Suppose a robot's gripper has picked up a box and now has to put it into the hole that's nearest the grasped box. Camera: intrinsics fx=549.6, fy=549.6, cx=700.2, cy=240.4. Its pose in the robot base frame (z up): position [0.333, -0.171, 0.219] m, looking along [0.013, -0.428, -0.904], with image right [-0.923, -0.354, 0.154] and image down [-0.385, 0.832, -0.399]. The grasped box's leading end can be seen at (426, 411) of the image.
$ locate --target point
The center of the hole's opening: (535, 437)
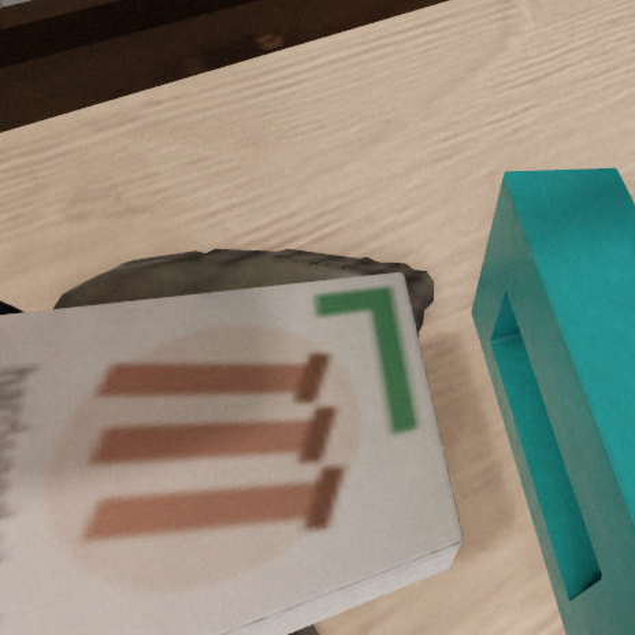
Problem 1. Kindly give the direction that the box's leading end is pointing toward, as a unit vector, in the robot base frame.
[-0.70, -0.62, -0.37]
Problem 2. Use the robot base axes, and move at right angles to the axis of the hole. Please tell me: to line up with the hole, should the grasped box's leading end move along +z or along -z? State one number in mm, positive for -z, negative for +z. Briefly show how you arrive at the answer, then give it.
Move down in the image ≈ 13.1 mm, along [-0.62, 0.77, -0.15]
Move farther from the camera ≈ -15.5 mm, along [0.37, 0.12, -0.92]
z: 13.1 × -0.15 + -15.5 × -0.92 = 12.3 mm
Answer: -12.3
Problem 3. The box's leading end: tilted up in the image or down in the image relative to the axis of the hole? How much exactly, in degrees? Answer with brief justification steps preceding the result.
Leading end at (426, 411)
50 mm back along its center line: (136, 485)
If it were straight, that would be at (136, 487)
The difference has a component of 1.8 px up in the image
At about 5.47 px/mm, that's 1.8 / 5.47 = 0.3 mm
Its tail end leans asin(0.3 / 50) = 0° that way
Answer: 0°
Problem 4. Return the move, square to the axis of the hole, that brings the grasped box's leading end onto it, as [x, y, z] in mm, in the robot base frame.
[-13.8, 8.2, 12.3]
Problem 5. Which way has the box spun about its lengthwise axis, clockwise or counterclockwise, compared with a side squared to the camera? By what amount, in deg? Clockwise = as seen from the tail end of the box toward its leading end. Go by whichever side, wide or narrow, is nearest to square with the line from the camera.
counterclockwise, 22°
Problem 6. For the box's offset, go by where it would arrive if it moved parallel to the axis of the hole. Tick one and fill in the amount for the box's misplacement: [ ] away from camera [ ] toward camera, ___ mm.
Away from camera, 15.5 mm
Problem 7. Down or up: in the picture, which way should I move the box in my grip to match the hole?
down
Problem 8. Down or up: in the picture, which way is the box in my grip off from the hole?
up
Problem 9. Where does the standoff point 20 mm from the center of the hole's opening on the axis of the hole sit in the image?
(444, 466)
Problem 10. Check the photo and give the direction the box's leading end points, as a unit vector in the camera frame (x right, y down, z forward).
[0.80, -0.10, 0.59]
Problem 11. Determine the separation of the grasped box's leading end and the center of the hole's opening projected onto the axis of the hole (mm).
19.6 mm
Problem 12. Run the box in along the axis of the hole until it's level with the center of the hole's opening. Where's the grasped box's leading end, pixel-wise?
(508, 389)
